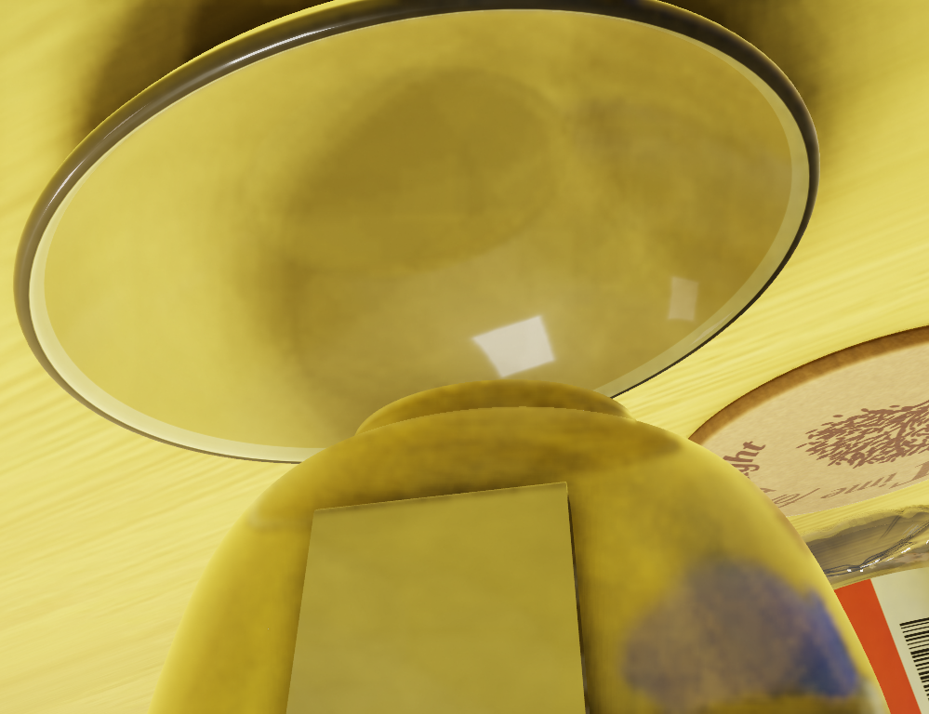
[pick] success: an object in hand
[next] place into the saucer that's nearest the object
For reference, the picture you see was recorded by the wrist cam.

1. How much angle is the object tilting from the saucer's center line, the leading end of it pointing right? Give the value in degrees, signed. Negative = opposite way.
9

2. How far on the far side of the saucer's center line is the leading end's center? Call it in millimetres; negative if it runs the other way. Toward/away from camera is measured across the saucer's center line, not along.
3.6

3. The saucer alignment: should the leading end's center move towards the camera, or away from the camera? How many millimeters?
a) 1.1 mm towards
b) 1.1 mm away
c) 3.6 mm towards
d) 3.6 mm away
c

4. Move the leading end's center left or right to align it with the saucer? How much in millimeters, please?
3.1 mm left

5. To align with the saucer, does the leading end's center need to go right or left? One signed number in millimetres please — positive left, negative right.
3.1

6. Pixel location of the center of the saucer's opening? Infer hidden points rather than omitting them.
[436, 295]

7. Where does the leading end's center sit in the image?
[496, 443]

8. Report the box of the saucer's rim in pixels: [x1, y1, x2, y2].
[40, 15, 801, 458]

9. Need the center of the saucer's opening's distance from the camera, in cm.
13.8 cm

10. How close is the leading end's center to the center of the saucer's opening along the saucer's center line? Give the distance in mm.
19.1 mm

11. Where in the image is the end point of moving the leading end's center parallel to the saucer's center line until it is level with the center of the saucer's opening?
[464, 304]

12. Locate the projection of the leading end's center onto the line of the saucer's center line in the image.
[467, 436]

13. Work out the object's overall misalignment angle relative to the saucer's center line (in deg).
9
